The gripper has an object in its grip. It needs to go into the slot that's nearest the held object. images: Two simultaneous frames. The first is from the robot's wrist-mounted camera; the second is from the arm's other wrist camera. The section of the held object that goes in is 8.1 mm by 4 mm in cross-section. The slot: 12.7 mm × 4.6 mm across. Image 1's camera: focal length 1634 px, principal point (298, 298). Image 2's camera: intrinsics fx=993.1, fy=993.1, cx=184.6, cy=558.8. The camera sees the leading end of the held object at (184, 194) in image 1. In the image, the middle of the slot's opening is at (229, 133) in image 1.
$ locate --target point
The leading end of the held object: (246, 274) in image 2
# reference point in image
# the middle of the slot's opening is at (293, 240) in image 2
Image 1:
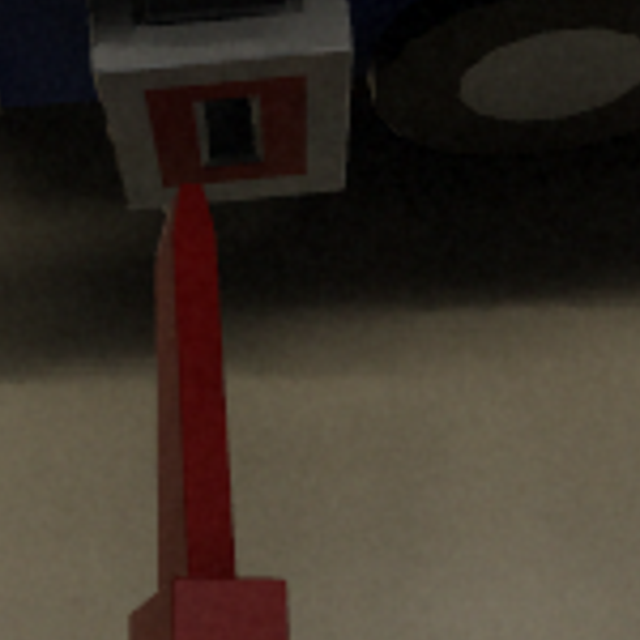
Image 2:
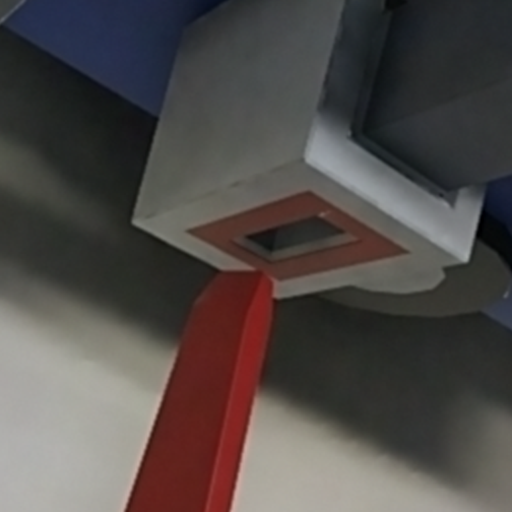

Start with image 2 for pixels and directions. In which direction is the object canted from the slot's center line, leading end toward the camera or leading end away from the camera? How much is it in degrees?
Away, 2°
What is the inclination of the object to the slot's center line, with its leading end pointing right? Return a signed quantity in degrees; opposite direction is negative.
3
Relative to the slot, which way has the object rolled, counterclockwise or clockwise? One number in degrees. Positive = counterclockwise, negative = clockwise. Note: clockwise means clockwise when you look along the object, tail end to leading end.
-16
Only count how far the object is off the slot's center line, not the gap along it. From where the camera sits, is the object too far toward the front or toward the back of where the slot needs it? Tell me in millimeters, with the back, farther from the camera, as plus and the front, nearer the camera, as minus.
-3 mm
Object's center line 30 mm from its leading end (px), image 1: (189, 521)
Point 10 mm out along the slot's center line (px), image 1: (238, 234)
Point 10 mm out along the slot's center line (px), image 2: (267, 331)
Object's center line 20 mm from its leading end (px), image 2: (184, 461)
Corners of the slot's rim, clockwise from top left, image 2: (236, 239), (318, 218), (354, 240), (270, 259)
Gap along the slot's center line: 6 mm
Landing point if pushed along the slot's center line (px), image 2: (261, 220)
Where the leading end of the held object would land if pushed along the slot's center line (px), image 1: (180, 136)
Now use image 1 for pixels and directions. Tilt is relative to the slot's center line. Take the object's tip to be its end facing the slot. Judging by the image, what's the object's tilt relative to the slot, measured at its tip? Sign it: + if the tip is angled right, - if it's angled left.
3°
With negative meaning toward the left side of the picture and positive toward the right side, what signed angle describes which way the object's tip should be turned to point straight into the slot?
-3°
